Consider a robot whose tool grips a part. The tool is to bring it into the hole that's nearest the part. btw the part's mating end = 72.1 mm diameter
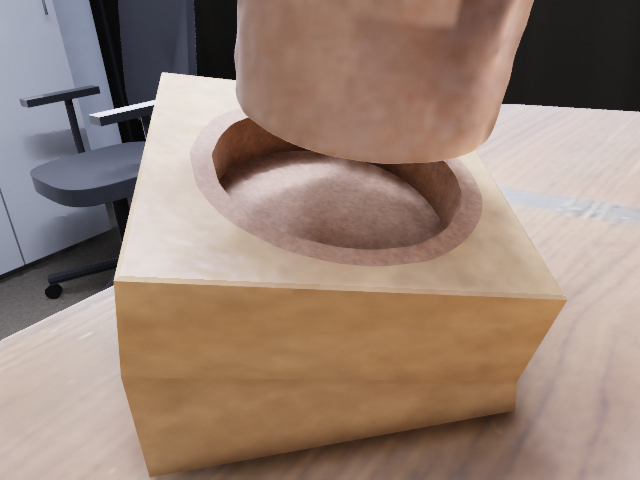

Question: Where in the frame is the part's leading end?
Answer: (363, 106)
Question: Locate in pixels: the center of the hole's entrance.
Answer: (338, 167)
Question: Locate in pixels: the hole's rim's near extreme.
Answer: (320, 244)
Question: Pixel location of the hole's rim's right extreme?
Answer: (462, 195)
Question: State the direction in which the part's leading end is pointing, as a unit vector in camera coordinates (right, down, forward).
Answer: [-0.11, 0.81, 0.57]
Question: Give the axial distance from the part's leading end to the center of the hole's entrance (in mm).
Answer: 18.8 mm
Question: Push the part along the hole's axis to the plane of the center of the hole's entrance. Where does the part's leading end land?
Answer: (350, 163)
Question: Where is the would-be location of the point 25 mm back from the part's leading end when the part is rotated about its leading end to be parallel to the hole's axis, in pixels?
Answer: (384, 16)
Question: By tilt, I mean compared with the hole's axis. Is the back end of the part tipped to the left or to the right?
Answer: left
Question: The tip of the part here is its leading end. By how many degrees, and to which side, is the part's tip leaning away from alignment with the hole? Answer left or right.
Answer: 4 degrees, right
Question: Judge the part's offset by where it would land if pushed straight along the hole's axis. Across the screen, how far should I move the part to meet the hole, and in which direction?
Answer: 2.9 mm to the left
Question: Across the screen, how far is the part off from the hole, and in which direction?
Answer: 2.9 mm to the right
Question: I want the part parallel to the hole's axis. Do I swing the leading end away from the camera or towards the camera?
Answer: Away
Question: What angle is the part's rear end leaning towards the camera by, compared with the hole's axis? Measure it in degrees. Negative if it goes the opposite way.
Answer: -3
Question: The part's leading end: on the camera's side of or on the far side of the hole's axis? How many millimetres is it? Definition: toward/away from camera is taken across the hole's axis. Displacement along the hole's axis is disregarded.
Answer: Far side, 3.8 mm
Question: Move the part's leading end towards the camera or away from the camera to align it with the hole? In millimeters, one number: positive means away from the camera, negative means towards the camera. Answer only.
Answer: -3.8
